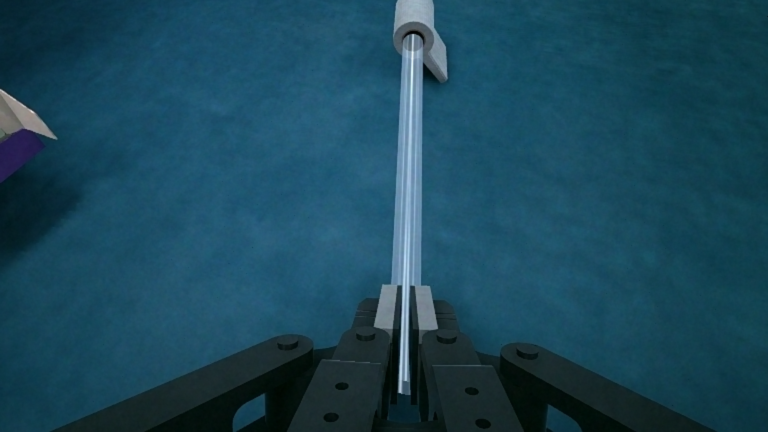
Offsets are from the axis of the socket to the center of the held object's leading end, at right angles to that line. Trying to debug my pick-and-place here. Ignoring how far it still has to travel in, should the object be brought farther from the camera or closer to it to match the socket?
Closer

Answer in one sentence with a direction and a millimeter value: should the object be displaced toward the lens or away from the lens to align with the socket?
It should be displaced 1.1 mm toward the lens.

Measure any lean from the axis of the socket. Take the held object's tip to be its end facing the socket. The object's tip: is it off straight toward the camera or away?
Toward, by 4°.
